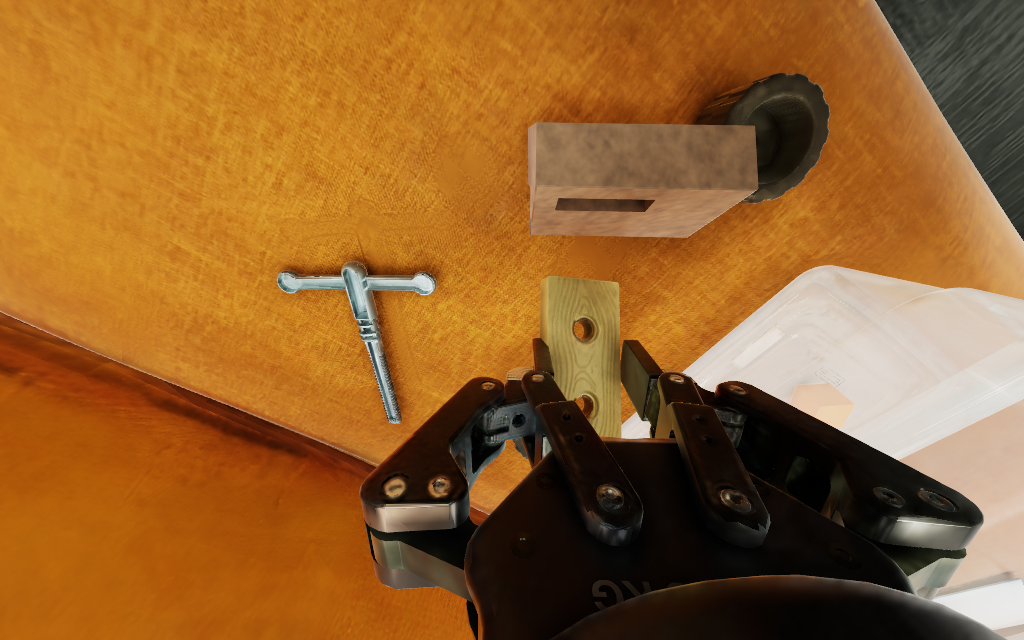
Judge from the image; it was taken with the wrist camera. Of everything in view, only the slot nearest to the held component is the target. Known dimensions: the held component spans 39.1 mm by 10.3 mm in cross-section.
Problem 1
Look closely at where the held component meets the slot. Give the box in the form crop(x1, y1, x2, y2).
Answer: crop(430, 140, 770, 480)
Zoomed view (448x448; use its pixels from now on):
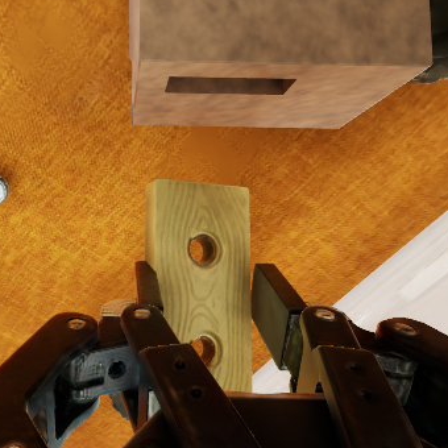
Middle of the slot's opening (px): [228, 86]
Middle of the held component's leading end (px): [197, 185]
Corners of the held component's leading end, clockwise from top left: [145, 184], [155, 177], [249, 187], [234, 192]
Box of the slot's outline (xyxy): [164, 76, 297, 95]
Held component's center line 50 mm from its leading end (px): [197, 317]
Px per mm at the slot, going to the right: 3.1
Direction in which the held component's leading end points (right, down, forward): [0.02, -0.99, 0.12]
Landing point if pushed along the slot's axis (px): [197, 115]
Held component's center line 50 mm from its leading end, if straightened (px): [197, 317]

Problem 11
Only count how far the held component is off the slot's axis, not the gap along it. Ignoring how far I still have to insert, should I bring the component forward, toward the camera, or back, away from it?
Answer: I should bring it forward.

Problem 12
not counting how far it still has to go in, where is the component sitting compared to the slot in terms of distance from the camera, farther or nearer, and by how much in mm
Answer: farther, 24 mm

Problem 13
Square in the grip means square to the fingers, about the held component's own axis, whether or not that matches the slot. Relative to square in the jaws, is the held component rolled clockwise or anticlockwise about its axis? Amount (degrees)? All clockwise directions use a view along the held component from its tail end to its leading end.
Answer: Clockwise, 18°

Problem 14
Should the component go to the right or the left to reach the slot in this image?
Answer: The right

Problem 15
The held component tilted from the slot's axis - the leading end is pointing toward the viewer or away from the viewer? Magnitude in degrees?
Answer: Away, 1°

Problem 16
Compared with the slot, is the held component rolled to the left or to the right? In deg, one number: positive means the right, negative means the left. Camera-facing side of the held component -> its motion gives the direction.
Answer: +17
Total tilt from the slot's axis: 1°
